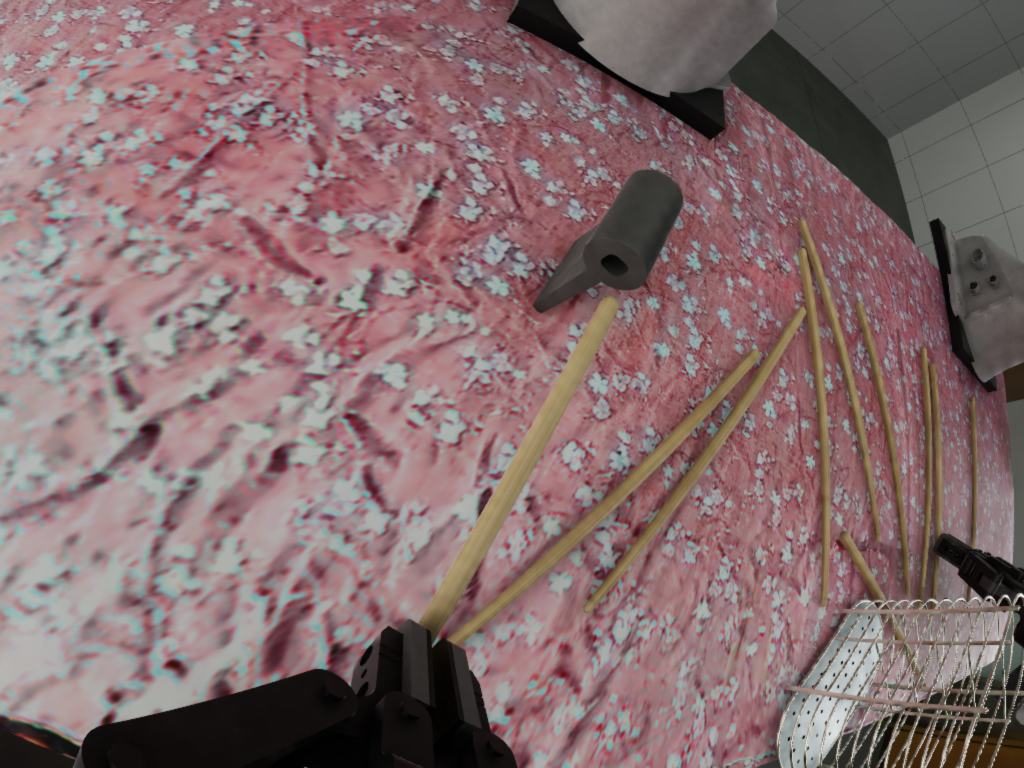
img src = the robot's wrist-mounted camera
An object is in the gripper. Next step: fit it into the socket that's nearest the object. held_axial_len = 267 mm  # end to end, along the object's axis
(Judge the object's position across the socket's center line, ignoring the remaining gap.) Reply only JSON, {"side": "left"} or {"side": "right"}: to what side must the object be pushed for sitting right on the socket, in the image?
{"side": "left"}
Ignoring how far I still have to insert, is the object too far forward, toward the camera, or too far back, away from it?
It's too far back.
